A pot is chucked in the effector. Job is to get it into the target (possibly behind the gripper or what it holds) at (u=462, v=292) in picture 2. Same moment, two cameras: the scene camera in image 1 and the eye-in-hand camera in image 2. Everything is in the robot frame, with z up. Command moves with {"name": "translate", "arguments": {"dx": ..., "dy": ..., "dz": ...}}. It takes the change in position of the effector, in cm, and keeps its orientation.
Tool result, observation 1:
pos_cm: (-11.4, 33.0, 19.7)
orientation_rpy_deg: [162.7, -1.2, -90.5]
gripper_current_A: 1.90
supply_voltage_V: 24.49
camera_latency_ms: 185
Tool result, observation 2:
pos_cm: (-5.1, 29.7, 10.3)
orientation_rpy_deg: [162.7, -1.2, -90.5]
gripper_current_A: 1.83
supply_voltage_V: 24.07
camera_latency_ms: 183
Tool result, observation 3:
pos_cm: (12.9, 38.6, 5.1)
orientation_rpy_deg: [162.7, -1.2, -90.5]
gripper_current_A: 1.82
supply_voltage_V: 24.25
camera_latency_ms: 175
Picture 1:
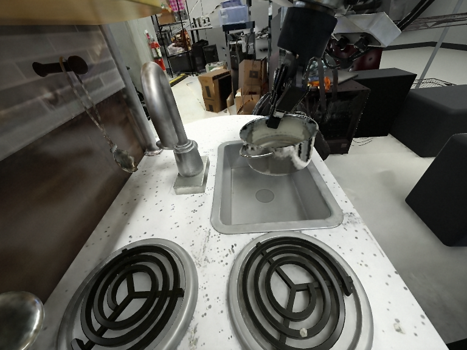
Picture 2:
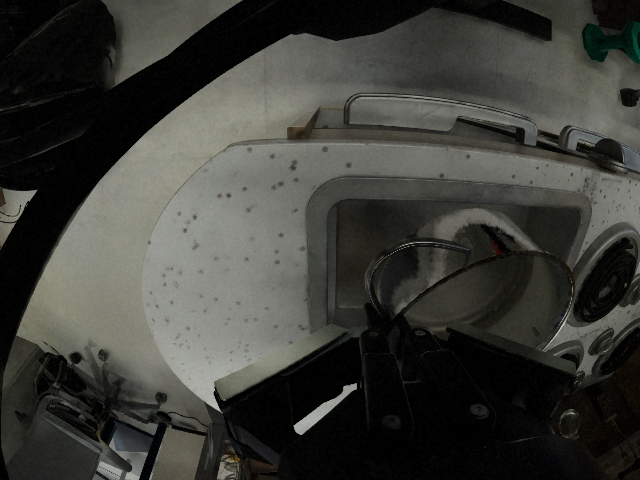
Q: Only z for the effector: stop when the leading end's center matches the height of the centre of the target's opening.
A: {"name": "translate", "arguments": {"dx": 0.0, "dy": 0.0, "dz": -1.3}}
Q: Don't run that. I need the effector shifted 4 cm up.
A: {"name": "translate", "arguments": {"dx": 0.0, "dy": 0.0, "dz": 4.0}}
